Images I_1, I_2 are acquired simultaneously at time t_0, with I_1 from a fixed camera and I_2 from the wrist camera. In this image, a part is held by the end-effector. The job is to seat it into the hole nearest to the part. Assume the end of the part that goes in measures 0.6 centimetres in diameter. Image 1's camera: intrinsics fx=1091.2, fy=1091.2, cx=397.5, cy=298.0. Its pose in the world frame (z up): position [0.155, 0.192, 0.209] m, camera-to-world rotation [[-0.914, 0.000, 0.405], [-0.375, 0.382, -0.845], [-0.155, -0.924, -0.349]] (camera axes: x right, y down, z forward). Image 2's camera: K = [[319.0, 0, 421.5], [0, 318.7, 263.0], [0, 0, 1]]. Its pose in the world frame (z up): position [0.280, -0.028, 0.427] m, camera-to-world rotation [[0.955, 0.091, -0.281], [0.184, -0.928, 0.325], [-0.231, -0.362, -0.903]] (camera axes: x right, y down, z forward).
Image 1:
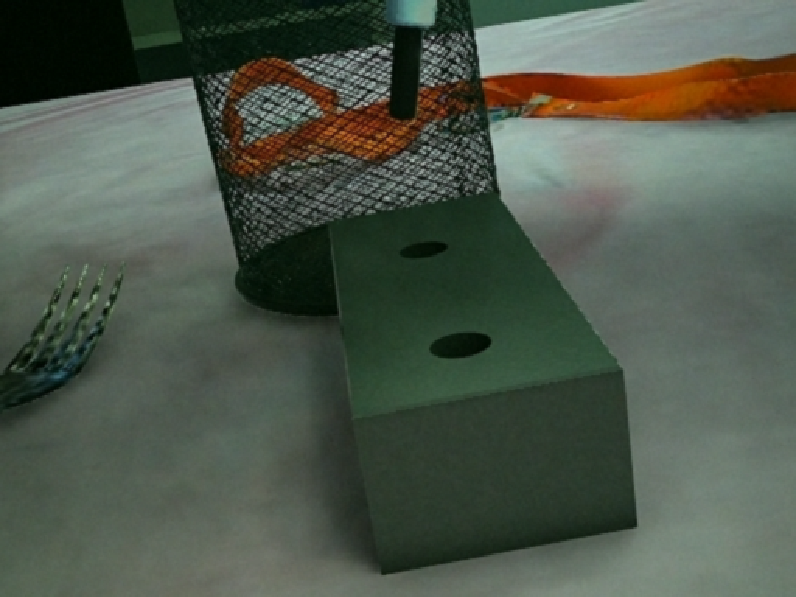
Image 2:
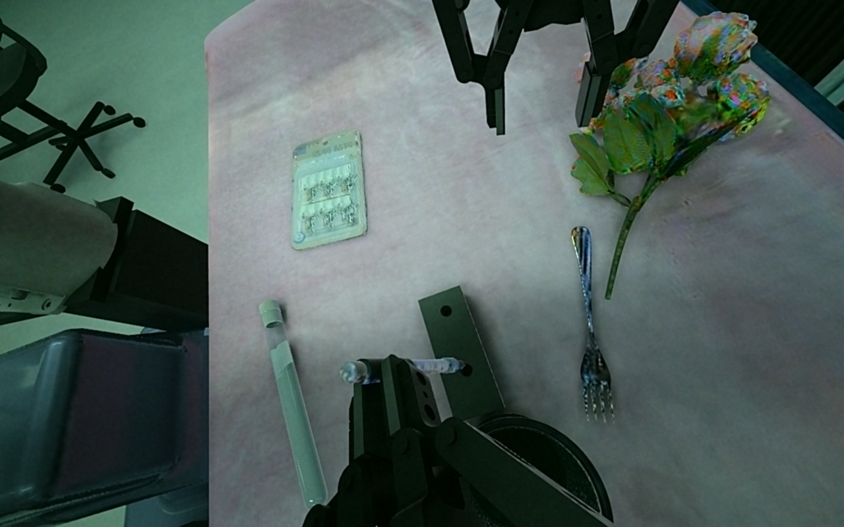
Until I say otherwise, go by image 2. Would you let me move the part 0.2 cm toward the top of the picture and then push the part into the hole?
No. That move goes the wrong way. Tilt the part's back end 13° right and 5° toward the top of the picture, pivoting on its leading end. Shift the part 0.2 cm toward the bottom of the picture. Then guide it straight in.

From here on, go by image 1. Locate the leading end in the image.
(402, 119)

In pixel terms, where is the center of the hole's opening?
(423, 249)

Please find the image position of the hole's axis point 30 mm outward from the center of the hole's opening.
(402, 116)

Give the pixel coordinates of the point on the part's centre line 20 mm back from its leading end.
(410, 20)

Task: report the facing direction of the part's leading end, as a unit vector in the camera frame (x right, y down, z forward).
[-0.08, 0.95, 0.31]

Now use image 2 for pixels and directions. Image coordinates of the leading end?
(461, 364)

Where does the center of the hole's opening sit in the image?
(466, 369)

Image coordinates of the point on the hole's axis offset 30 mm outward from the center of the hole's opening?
(462, 367)

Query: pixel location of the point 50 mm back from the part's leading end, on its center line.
(436, 366)

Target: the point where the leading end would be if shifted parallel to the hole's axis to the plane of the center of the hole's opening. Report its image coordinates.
(465, 367)

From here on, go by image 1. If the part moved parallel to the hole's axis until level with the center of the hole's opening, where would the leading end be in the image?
(423, 253)
